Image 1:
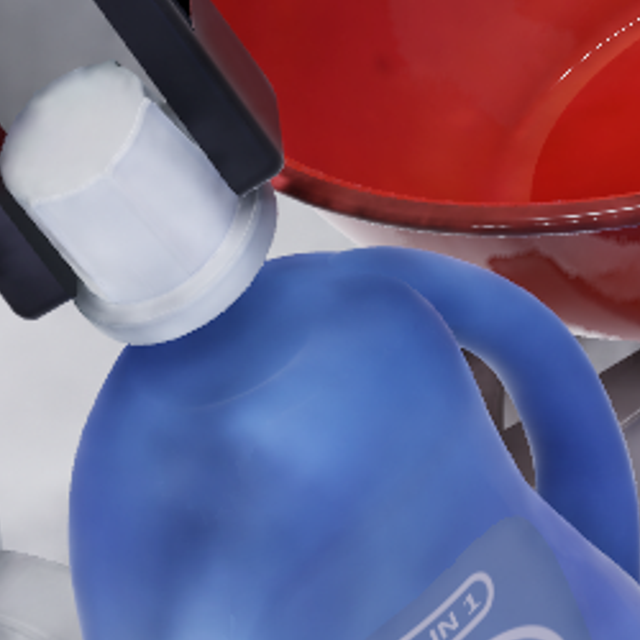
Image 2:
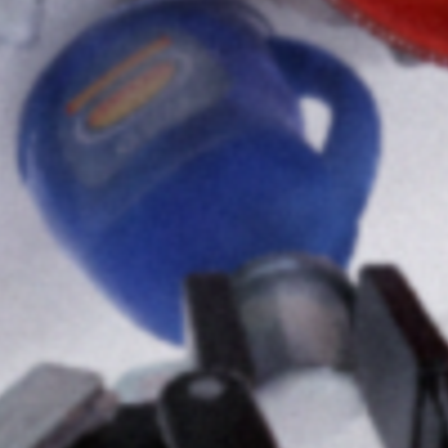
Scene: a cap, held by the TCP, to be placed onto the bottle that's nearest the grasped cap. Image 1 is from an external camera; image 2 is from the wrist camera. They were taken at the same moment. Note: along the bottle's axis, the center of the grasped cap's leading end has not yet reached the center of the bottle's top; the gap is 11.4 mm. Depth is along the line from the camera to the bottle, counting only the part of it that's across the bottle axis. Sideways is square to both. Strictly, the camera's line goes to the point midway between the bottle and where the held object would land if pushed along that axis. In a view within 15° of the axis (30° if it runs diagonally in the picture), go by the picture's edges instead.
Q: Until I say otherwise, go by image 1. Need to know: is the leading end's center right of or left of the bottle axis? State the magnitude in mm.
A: 0.4 mm left
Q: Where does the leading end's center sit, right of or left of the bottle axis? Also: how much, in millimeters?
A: 0.4 mm left
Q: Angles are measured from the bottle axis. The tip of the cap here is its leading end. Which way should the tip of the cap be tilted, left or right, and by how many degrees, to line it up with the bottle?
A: Left, 14 degrees
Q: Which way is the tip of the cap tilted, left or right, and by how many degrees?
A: Right, 14 degrees
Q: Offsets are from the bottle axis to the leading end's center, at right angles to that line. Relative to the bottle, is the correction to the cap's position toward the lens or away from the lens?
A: Toward the lens
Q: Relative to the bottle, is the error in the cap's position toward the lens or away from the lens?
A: Away from the lens
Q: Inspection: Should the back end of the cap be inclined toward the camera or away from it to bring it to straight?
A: The back end should be inclined 7° away from the camera.
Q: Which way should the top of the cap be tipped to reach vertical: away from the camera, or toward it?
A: away
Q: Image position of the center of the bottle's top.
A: (223, 336)
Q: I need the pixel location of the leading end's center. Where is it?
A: (181, 252)
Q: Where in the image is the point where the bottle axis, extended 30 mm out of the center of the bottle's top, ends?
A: (132, 134)
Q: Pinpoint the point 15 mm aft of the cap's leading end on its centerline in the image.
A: (112, 176)
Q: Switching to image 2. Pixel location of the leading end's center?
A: (283, 308)
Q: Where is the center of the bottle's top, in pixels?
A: (263, 285)
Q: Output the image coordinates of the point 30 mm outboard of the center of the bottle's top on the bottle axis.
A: (328, 380)
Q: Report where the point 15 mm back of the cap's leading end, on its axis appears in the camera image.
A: (295, 369)
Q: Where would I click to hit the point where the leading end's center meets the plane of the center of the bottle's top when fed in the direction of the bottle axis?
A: (260, 275)
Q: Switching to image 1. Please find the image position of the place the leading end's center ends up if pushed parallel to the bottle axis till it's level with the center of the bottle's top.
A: (215, 327)
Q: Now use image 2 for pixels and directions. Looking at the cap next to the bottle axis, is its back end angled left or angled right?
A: Left
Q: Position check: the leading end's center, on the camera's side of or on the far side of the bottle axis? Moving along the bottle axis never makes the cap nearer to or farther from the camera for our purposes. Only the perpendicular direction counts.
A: Camera's side
